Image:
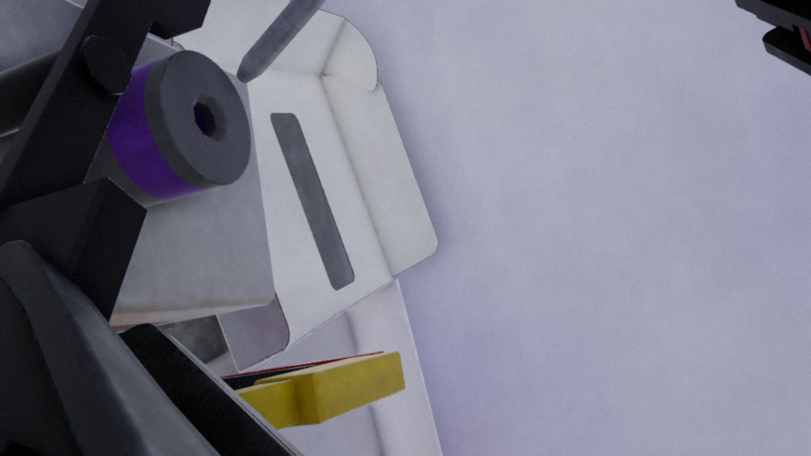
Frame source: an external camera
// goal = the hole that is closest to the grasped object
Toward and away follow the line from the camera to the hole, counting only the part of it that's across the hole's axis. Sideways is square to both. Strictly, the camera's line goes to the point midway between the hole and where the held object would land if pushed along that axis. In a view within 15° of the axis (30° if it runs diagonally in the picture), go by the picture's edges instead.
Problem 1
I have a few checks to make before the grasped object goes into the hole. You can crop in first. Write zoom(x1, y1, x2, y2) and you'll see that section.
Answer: zoom(200, 0, 370, 170)
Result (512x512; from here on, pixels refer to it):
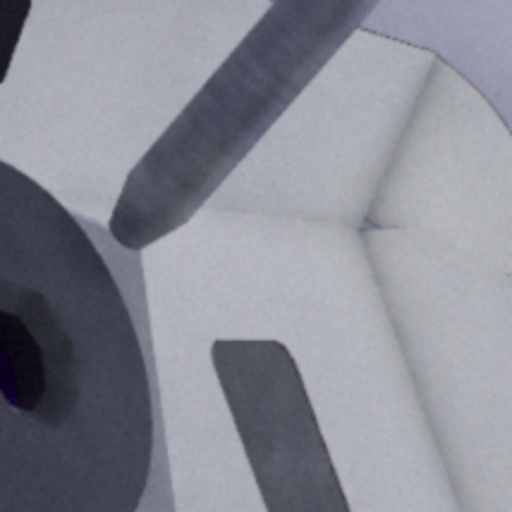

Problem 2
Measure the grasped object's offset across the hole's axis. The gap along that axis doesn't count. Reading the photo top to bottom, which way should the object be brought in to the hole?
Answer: Toward the bottom

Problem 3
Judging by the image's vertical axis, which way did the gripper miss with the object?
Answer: Up

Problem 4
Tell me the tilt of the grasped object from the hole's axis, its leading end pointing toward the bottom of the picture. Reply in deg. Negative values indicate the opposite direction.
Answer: 28

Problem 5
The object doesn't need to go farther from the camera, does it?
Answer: No, it doesn't.

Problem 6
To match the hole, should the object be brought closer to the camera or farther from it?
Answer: Closer

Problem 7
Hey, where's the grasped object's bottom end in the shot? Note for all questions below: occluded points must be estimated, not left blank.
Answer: (122, 238)

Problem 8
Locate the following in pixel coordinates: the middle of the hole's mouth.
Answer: (29, 354)

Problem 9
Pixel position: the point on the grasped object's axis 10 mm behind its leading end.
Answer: (213, 133)

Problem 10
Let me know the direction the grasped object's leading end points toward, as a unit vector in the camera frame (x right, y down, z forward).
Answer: [-0.69, 0.64, 0.34]

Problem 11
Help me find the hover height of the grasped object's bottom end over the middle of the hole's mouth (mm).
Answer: 5.3 mm

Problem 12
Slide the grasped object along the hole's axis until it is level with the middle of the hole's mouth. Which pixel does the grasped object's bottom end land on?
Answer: (59, 259)
